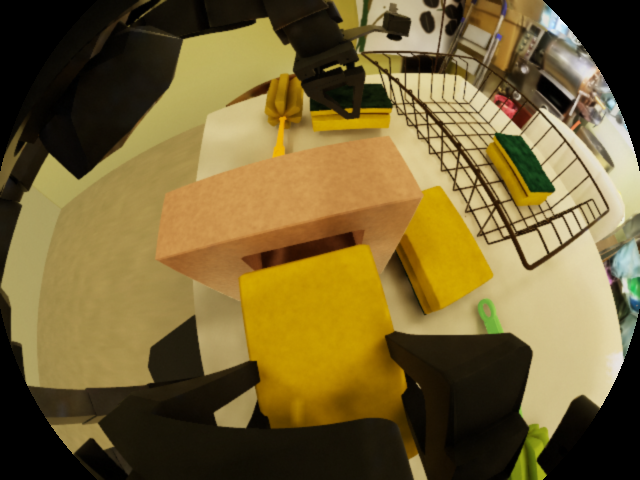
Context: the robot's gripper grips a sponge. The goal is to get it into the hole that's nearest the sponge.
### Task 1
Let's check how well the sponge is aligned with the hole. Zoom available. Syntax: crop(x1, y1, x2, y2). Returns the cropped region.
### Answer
crop(150, 150, 450, 450)
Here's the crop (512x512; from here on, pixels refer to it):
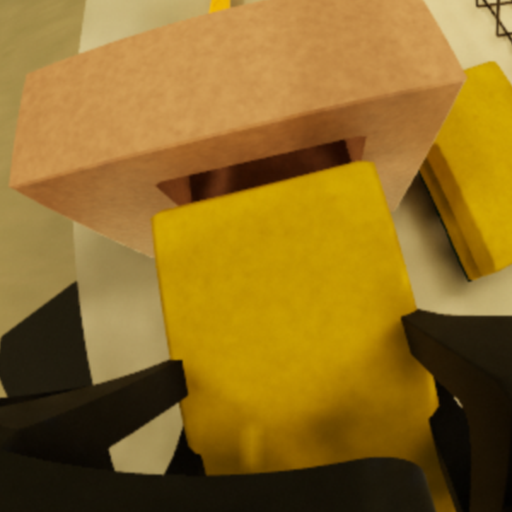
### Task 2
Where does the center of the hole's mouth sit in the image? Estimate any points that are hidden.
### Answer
x=267, y=184
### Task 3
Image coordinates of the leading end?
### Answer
x=270, y=203
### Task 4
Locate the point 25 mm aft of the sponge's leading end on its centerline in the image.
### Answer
x=286, y=282
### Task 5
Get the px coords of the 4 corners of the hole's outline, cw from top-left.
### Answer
x=152, y=183, x=367, y=133, x=356, y=183, x=195, y=220
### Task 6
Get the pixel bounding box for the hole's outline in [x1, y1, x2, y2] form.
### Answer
[152, 133, 367, 220]
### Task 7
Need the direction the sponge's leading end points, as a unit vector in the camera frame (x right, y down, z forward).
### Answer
[-0.21, -0.89, 0.41]
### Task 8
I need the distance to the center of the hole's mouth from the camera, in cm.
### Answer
12.9 cm
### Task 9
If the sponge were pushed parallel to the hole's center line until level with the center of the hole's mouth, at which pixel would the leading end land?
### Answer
x=265, y=177
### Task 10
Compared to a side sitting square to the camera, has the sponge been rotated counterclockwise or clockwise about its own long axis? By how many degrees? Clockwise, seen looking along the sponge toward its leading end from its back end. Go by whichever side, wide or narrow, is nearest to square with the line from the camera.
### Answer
9° counterclockwise
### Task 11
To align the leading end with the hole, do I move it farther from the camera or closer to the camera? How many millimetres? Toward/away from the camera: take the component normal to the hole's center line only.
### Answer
6.0 mm farther
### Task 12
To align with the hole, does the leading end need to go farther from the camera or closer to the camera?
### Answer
farther
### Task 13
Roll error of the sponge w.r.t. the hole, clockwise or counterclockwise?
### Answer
counterclockwise
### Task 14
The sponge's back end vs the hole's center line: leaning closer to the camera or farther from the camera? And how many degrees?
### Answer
1° farther
